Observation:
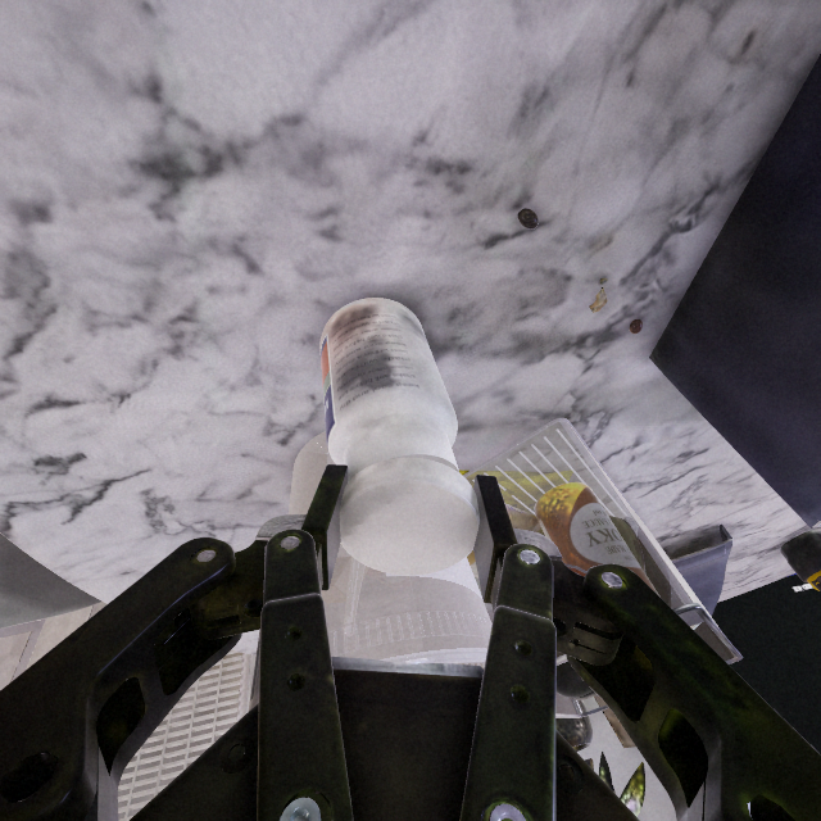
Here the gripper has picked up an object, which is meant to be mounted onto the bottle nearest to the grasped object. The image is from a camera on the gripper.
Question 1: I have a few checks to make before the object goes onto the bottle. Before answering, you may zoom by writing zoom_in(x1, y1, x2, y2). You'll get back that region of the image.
zoom_in(280, 410, 490, 620)
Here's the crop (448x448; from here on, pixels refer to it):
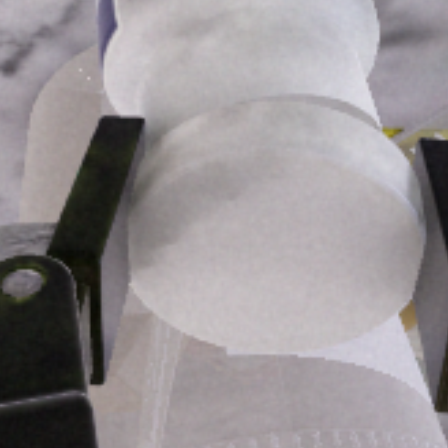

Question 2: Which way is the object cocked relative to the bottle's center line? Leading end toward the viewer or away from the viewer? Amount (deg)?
away, 11 degrees

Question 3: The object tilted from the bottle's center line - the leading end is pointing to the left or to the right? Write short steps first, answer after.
Leading end at (275, 210)
10 mm back along its center line: (274, 260)
If it were straight, that would be at (287, 265)
The difference has a component of 11.7 px to the left
At about 6.57 px/mm, that's 11.7 / 6.57 = 1.8 mm
Its tail end leans asin(1.8 / 10) = 10° that way, so its leading end points to the right
Answer: right
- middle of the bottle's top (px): (268, 174)
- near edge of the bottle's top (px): (251, 98)
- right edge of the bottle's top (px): (387, 147)
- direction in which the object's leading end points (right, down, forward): [0.02, -0.57, 0.82]
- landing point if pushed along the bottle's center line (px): (267, 172)
